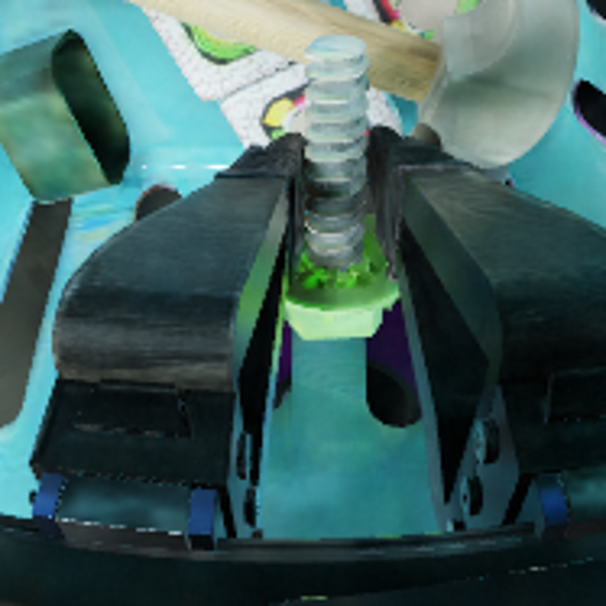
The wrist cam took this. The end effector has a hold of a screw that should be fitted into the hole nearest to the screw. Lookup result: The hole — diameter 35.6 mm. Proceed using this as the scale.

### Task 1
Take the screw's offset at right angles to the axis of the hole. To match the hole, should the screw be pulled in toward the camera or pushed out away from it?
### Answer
Pushed out
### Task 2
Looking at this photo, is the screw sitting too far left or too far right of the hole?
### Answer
It's sitting too far left.
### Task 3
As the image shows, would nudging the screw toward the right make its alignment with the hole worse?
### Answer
No
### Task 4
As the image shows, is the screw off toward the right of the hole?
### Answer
No
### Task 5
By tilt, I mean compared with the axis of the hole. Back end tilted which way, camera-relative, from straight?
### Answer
Away from the camera.
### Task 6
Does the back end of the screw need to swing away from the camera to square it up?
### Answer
No
